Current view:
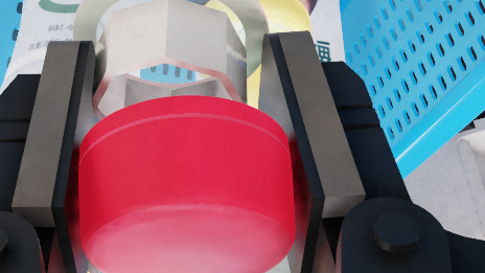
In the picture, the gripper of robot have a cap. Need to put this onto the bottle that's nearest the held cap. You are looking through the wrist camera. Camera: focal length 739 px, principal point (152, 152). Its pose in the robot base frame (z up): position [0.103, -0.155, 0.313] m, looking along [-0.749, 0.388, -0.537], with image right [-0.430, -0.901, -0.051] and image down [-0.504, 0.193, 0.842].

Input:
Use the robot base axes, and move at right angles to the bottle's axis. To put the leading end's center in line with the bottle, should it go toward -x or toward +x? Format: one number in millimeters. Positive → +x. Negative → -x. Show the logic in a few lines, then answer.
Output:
Move to the right ≈ -2.8 mm, along [-0.43, -0.90, 0.00]
Move away from the viewer ≈ 3.5 mm, along [-0.90, 0.43, 0.00]
x: -2.8 × -0.43 + 3.5 × -0.9 = -1.9 mm
Final answer: -1.9
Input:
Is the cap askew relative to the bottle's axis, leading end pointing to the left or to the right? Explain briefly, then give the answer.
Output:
Leading end at (183, 156)
10 mm back along its center line: (186, 216)
If it were straight, that would be at (181, 216)
The difference has a component of 4.9 px to the right
At about 7.16 px/mm, that's 4.9 / 7.16 = 0.7 mm
Its back end leans asin(0.7 / 10) = 4° that way, so its leading end points to the left
Final answer: Left
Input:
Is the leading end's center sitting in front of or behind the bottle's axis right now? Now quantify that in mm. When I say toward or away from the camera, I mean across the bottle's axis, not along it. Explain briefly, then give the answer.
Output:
Leading end at (183, 156), bottle at (167, 108)
Gap along the axis ≈ 11.1 mm
Pushed straight on, it lands at (185, 95)
Its miss has a component of 13.2 px toward the viewer
Scale that way ≈ 3.8 px/mm
Offset = 13.2 / 3.8 = 3.5 mm
Final answer: In front, 3.5 mm
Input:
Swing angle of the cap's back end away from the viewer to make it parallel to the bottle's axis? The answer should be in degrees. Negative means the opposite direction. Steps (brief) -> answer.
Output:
If it were straight, the cap would be seen about 58° from end-on
It's seen about 58° from end-on
Its back end leans 58 - 58 = 0°
Final answer: 0
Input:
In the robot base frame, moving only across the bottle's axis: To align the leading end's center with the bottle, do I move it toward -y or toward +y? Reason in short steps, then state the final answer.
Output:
Move to the right ≈ -2.8 mm, along [-0.43, -0.90, 0.00]
Move away from the viewer ≈ 3.5 mm, along [-0.90, 0.43, 0.00]
y: -2.8 × -0.9 + 3.5 × 0.43 = 4.0 mm
Final answer: +y
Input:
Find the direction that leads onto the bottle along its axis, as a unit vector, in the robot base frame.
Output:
[0.00, 0.00, -1.00]
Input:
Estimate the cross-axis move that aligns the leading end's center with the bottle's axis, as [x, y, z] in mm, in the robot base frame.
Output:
[-1.9, 4.1, 0.0]
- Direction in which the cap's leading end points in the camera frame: [-0.02, -0.85, 0.53]
